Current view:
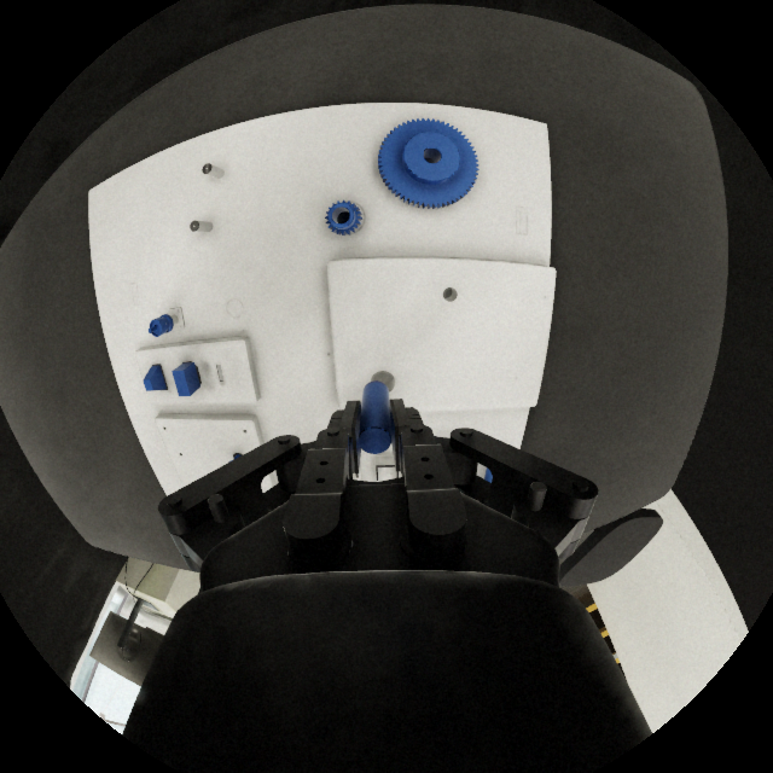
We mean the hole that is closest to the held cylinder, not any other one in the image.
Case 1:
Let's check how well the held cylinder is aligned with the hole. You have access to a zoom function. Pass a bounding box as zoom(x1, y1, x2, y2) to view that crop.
zoom(330, 320, 460, 450)
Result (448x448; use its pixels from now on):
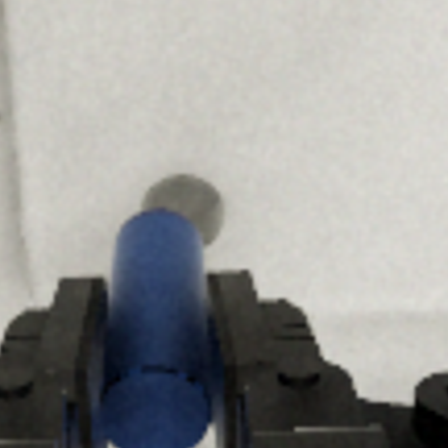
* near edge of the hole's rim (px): (183, 174)
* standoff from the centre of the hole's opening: 20.9 mm
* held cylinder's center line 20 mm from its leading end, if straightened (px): (156, 303)

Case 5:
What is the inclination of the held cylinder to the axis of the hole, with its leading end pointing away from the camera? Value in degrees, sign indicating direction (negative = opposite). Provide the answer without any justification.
-1.2

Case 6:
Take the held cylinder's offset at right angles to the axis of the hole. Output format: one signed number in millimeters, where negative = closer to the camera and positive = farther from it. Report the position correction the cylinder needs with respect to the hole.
2.9

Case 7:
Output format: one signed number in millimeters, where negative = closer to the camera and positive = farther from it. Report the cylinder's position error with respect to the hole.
-2.9
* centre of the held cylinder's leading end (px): (158, 248)
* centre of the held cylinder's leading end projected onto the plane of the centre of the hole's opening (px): (160, 201)
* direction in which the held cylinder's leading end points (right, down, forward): [-0.02, -0.44, 0.90]
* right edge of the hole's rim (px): (225, 215)
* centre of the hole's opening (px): (182, 214)
